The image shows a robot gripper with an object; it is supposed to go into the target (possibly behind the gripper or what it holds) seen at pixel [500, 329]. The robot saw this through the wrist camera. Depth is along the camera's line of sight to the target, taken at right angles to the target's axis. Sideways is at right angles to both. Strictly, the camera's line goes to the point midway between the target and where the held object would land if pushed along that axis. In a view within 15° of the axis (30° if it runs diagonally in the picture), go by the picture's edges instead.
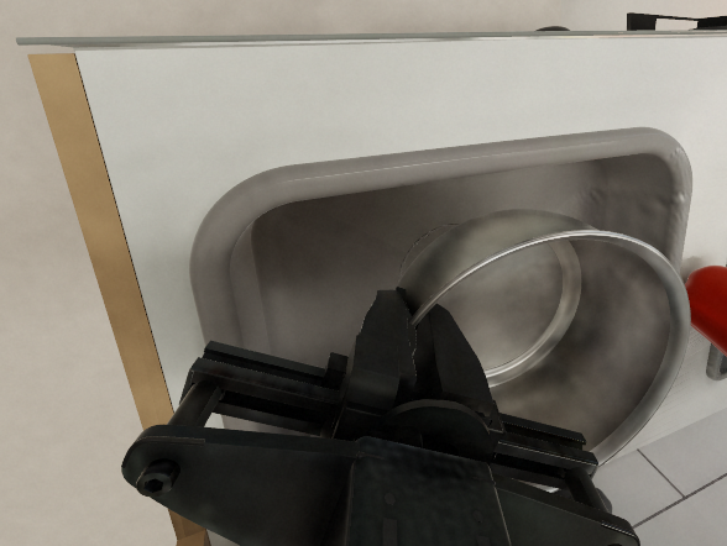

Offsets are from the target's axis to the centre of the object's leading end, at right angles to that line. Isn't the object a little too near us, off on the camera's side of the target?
Yes
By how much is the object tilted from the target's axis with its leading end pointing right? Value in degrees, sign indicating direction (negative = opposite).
+5
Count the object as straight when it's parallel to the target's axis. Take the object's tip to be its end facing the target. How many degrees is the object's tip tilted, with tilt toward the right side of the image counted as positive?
5°
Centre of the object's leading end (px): x=488, y=302
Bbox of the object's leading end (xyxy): [398, 217, 568, 377]
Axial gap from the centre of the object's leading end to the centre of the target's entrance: 6.4 mm
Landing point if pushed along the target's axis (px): x=482, y=295
